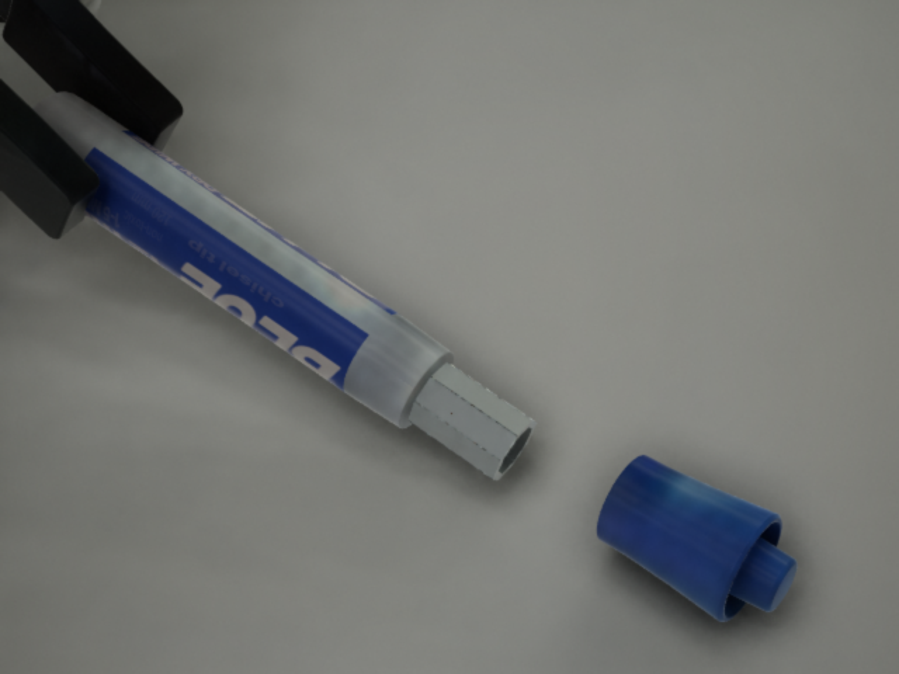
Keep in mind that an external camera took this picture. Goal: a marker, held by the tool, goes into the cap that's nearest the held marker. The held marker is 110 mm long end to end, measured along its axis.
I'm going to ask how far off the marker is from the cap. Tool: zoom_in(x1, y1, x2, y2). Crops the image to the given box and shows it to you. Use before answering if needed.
zoom_in(340, 180, 760, 600)
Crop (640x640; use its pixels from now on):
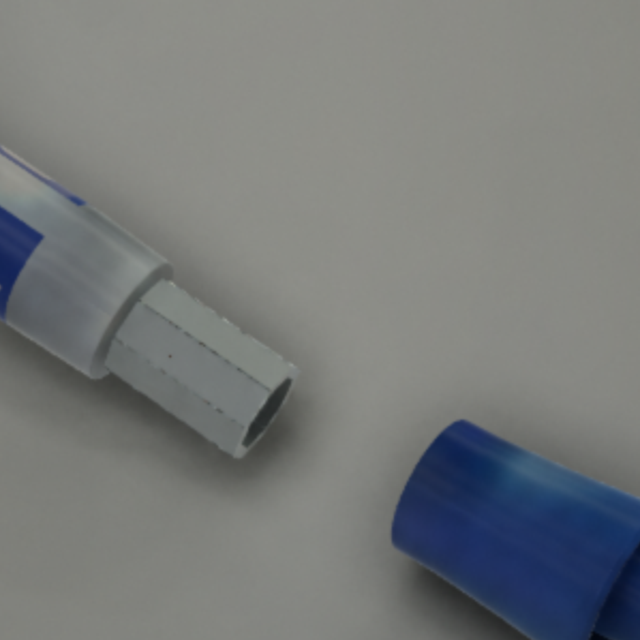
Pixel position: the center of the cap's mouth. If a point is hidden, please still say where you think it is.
(432, 485)
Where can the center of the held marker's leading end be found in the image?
(267, 413)
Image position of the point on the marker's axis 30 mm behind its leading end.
(56, 268)
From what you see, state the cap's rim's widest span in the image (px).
133 px
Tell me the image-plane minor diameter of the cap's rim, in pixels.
42 px
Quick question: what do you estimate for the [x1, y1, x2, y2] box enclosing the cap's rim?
[394, 426, 468, 544]
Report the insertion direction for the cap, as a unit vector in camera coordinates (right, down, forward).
[0.78, 0.41, -0.47]
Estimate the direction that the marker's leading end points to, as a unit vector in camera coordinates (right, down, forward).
[0.80, 0.54, -0.26]
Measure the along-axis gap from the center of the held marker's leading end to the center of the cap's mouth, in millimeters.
21.0 mm
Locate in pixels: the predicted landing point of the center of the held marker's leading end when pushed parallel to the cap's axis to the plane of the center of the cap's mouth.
(424, 502)
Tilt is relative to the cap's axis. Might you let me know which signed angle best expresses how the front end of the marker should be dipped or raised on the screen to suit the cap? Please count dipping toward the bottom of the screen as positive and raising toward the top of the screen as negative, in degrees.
-5°
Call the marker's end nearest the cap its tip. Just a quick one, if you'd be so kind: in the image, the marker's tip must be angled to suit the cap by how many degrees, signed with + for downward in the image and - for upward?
-5°
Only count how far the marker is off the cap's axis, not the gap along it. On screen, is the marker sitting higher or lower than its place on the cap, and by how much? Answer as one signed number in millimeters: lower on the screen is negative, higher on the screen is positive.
-2.0 mm
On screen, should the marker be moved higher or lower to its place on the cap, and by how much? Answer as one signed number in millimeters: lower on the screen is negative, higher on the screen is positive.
+2.0 mm
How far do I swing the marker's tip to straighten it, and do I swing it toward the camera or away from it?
13°, toward the camera
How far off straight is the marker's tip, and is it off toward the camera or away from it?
13°, away from the camera
